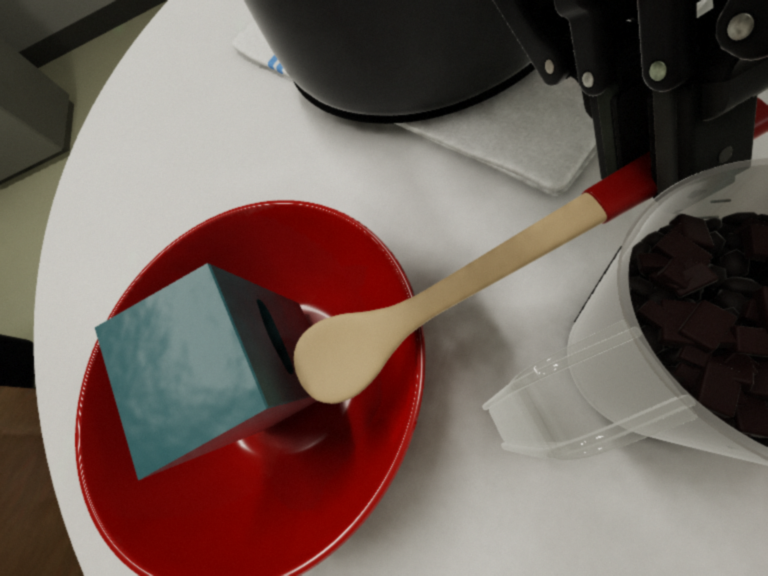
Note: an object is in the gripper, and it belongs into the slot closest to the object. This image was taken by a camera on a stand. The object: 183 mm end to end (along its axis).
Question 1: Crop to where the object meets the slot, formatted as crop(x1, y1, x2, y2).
crop(200, 166, 610, 576)
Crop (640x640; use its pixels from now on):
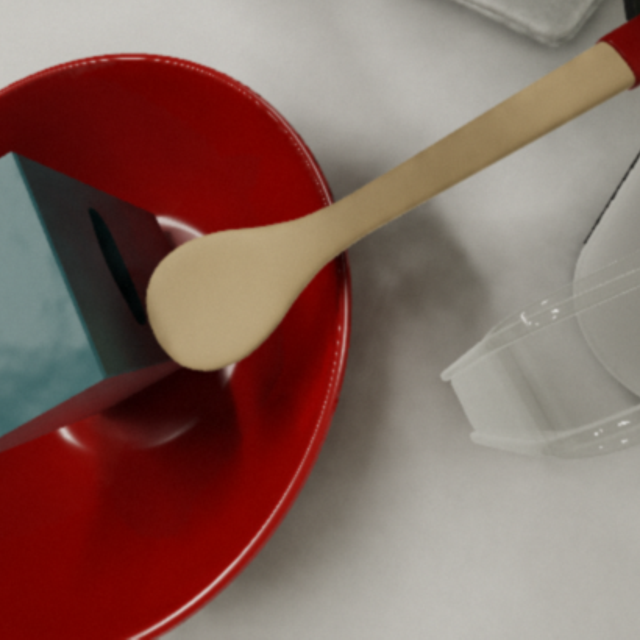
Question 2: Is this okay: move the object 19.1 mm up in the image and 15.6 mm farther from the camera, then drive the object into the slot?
Yes. It's already straight, so go ahead.
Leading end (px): (156, 332)
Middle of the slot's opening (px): (116, 264)
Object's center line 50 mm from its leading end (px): (345, 222)
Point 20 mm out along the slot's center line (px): (183, 227)
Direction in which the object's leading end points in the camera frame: [-0.86, 0.51, 0.03]
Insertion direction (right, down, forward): [-0.87, 0.49, 0.02]
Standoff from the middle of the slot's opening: 6.4 mm
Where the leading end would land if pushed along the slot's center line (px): (132, 346)
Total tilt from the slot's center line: 1°
